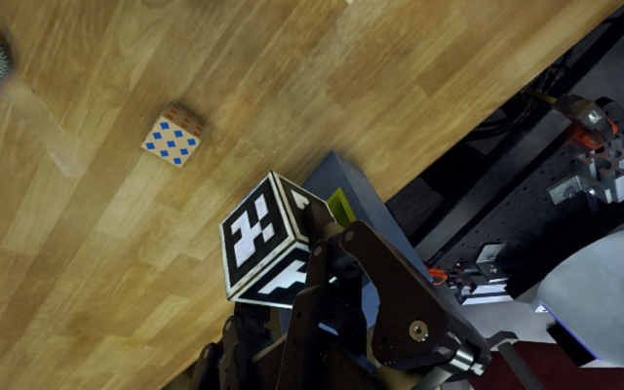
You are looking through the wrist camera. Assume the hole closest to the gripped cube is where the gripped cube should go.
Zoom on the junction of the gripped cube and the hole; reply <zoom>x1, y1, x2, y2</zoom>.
<zoom>200, 160, 430, 390</zoom>
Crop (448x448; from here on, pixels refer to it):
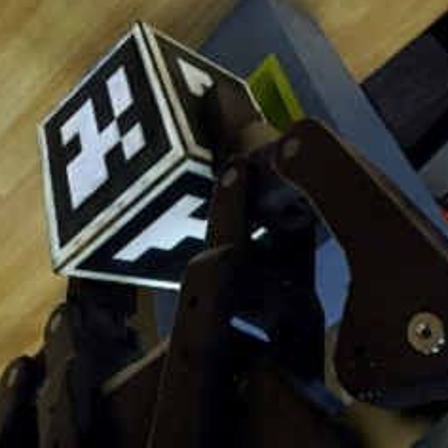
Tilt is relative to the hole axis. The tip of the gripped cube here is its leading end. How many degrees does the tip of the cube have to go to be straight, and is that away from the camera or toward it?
12°, toward the camera
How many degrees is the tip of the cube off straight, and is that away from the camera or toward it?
12°, away from the camera
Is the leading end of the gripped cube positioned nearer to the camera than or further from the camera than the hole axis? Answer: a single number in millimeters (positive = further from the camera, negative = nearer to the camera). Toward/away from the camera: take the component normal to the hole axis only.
-6.6
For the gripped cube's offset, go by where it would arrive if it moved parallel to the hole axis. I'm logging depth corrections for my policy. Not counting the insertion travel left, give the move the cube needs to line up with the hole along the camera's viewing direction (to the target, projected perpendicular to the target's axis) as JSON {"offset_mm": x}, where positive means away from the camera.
{"offset_mm": 6.6}
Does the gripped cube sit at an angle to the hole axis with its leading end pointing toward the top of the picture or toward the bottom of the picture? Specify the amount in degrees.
0°
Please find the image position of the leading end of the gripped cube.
(218, 180)
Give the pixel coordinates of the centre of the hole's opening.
(240, 163)
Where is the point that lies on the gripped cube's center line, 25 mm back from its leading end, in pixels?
(171, 164)
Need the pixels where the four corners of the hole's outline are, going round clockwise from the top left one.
(268, 67), (317, 173), (210, 270), (186, 156)
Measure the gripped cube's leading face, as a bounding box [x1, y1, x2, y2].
[151, 80, 308, 292]
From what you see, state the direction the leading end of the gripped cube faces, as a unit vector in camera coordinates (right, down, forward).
[0.64, 0.37, 0.67]
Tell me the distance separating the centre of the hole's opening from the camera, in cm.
21.2 cm
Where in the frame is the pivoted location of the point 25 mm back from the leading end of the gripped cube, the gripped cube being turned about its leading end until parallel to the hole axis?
(163, 160)
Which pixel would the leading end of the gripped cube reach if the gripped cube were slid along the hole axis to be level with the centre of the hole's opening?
(242, 189)
